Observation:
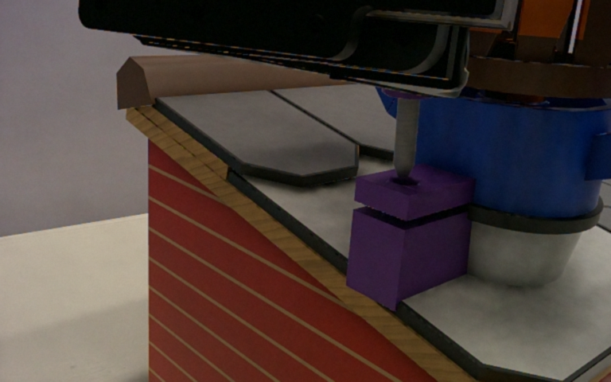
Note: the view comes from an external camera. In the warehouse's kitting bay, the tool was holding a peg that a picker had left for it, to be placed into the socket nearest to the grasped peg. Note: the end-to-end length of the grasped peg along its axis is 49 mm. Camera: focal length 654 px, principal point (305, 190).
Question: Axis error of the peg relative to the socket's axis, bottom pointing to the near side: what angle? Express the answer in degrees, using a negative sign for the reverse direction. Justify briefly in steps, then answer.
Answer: Bottom at (402, 176)
20 mm back along its center line: (408, 108)
If it were straight, that would be at (411, 107)
The difference has a component of 0.8 px to the near side
At about 0.62 px/mm, that's 0.8 / 0.62 = 1.3 mm
Its top leans asin(1.3 / 20) = 4° that way, so its bottom points to the far side
So: -4
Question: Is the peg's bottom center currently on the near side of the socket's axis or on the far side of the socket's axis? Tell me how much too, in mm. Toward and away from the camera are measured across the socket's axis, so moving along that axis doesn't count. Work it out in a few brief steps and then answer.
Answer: Bottom at (402, 176), socket at (404, 180)
Gap along the axis ≈ 1.7 mm
Pushed straight in, it lands at (402, 182)
Its miss has a component of 2.2 px to the near side
Scale that way ≈ 0.96 px/mm
Offset = 2.2 / 0.96 = 2.3 mm
So: 2.3 mm to the near side
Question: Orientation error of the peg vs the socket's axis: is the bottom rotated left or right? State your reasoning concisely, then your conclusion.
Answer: Bottom at (402, 176)
20 mm back along its center line: (408, 108)
If it were straight, that would be at (411, 107)
The difference has a component of 2.7 px left
At about 3.68 px/mm, that's 2.7 / 3.68 = 0.7 mm
Its top leans asin(0.7 / 20) = 2° that way, so its bottom points right
So: right
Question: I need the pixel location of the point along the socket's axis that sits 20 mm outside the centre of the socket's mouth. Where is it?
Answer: (412, 112)
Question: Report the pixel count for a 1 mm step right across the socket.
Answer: 3.5
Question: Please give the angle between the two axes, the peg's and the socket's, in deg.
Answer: 4
